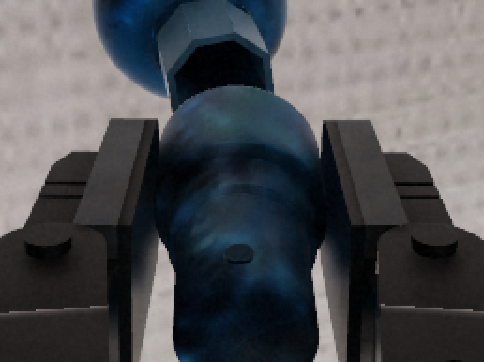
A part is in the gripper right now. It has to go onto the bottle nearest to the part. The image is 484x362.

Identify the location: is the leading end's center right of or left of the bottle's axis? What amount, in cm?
left, 0.11 cm

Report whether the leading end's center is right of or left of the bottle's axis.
left

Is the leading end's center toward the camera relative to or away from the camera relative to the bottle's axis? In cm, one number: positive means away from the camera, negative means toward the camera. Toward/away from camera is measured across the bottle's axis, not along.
0.21

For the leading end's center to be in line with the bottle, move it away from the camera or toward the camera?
toward
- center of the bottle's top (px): [221, 84]
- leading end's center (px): [239, 153]
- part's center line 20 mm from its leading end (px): [238, 230]
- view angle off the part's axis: 31.1 degrees
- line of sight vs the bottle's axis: 27.9 degrees
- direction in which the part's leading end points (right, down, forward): [-0.03, -0.35, 0.94]
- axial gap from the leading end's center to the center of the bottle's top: 1.91 cm
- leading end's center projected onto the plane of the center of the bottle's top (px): [219, 97]
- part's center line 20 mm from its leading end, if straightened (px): [266, 226]
